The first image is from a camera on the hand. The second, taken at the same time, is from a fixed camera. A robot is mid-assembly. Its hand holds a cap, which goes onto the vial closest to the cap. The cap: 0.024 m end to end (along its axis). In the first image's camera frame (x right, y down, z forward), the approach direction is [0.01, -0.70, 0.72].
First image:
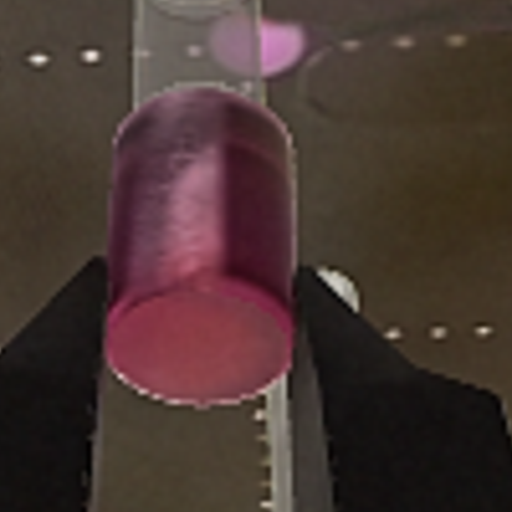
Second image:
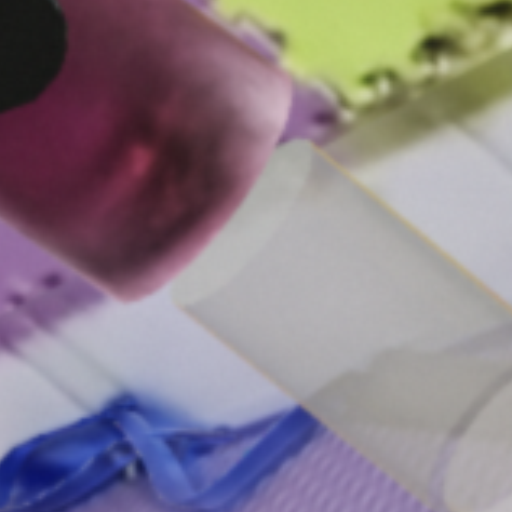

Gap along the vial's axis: 3.2 mm
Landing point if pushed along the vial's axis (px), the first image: (202, 128)
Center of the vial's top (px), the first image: (199, 127)
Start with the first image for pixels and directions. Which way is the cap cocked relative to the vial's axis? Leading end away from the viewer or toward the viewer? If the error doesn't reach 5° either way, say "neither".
neither
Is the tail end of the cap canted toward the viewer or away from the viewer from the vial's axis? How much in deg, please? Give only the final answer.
Toward, 3°
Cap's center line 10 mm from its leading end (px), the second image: (66, 90)
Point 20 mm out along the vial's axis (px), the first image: (201, 295)
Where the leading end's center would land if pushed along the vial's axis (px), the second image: (240, 218)
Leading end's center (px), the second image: (200, 186)
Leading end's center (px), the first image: (203, 153)
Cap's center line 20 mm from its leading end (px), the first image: (199, 318)
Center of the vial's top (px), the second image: (240, 222)
